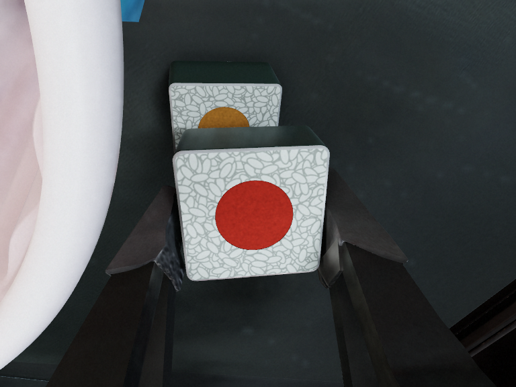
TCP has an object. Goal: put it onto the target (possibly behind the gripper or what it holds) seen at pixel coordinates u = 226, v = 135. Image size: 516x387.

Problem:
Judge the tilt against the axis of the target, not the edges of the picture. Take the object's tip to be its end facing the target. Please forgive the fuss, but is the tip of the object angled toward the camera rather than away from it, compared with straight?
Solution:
No

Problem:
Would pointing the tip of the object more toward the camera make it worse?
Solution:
No

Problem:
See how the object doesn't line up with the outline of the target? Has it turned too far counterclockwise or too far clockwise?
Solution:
counterclockwise

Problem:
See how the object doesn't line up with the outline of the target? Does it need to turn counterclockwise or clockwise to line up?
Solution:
clockwise

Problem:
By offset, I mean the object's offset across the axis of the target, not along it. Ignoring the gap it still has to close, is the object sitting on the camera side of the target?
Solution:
No

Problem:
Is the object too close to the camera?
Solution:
No.

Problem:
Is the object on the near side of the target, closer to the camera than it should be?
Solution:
No

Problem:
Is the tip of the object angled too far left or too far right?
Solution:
Too far right

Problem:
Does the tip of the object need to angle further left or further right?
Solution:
Further left

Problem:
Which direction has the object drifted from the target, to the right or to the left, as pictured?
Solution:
It has drifted to the right.

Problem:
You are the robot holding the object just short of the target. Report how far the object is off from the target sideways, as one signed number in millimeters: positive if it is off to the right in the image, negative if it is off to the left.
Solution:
+3.9 mm
